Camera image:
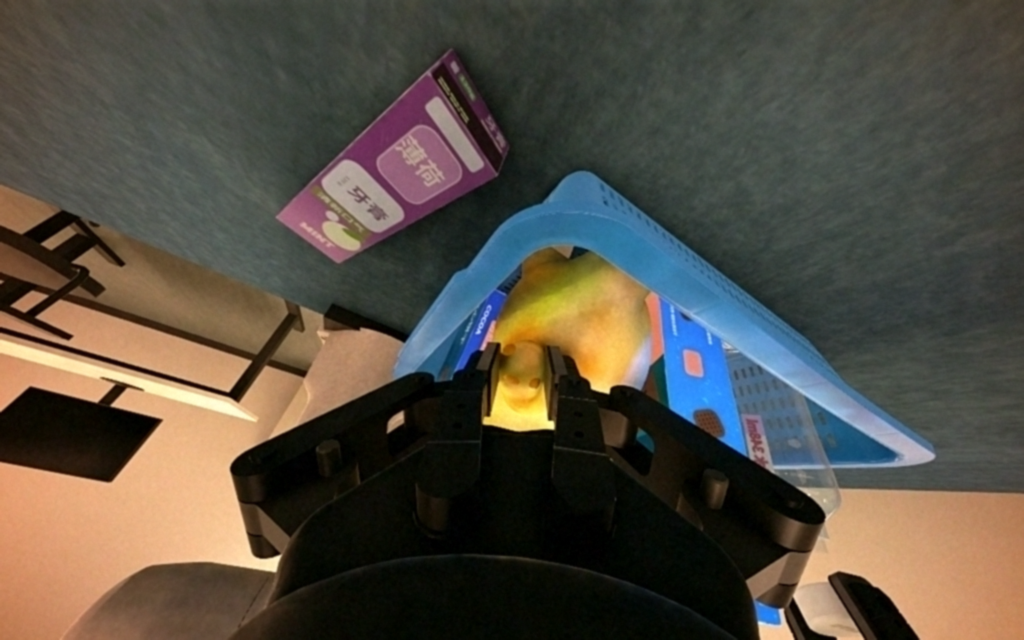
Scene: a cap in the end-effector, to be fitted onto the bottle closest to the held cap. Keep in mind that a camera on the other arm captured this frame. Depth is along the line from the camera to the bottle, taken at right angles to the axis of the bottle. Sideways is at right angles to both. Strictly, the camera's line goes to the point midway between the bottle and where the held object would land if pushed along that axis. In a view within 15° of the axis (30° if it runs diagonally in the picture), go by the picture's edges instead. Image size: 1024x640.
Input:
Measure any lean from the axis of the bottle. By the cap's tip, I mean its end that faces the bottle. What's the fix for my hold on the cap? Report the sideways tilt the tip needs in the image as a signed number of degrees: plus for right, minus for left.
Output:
17°

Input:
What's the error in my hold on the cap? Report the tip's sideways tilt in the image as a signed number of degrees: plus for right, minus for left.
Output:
-17°
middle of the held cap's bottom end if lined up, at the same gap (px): (808, 588)
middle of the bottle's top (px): (798, 548)
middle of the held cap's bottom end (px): (825, 592)

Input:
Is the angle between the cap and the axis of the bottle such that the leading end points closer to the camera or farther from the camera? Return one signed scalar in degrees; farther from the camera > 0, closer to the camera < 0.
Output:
17

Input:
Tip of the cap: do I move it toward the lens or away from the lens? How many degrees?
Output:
Toward the lens, 17°
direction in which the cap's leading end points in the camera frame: [0.12, -0.53, 0.84]
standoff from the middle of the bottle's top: 20.4 mm
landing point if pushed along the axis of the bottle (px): (814, 552)
